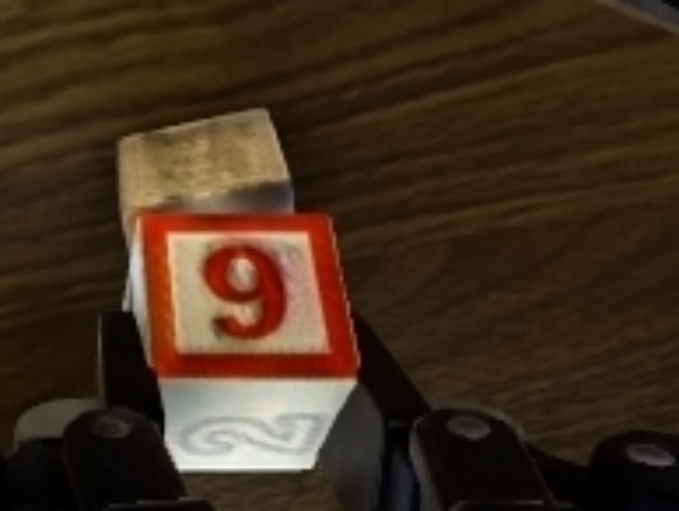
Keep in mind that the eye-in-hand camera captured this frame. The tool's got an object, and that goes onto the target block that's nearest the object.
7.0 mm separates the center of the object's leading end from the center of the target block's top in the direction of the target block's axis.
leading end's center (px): (217, 268)
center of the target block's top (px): (216, 265)
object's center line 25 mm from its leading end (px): (233, 402)
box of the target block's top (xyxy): [116, 176, 310, 345]
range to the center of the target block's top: 18.3 cm
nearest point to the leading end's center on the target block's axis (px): (220, 288)
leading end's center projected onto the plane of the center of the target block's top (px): (213, 245)
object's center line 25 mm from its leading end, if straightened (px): (235, 363)
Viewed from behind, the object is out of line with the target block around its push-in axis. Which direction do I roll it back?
Counterclockwise
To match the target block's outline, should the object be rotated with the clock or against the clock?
against
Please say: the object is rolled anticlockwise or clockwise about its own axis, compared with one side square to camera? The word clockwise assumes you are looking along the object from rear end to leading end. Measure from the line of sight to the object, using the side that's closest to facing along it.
clockwise
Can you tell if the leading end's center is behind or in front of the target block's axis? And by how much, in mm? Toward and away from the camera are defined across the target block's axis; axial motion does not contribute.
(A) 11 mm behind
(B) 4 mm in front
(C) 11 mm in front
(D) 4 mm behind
B
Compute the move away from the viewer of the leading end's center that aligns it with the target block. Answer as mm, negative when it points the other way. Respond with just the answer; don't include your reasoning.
4
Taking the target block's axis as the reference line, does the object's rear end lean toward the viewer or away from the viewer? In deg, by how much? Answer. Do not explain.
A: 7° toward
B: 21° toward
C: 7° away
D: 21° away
D
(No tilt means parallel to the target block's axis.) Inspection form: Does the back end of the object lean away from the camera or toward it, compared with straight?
The back end leans 21° away from the camera.
